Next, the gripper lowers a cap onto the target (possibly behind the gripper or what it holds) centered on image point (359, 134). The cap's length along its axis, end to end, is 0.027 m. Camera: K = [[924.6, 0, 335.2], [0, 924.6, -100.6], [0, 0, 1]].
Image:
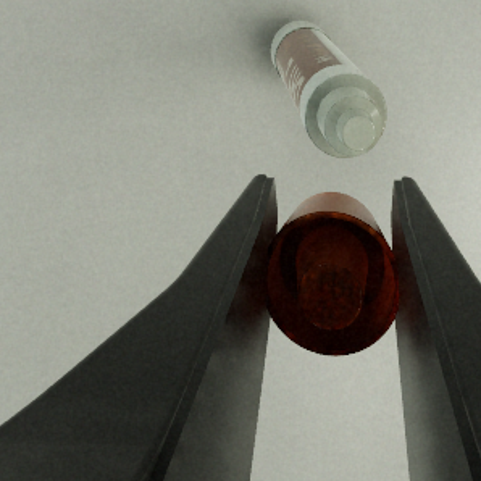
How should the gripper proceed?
Tilt the cap's rear end 14° to the right and 3° toward the bottom of the picture, pivoting on its leading end. Shift the cap 10 mm to the right and 10 mm toward the top of the picture. Then guide it straight on.
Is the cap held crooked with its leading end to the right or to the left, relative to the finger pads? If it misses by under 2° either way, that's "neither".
Right
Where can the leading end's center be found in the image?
[333, 239]
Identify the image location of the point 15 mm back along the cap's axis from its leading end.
[326, 271]
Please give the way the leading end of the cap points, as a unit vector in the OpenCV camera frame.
[0.07, 0.07, 1.00]
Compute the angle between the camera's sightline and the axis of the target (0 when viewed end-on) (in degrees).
18°
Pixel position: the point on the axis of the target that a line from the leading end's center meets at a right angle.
[393, 174]
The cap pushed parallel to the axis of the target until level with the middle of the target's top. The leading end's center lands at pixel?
[308, 189]
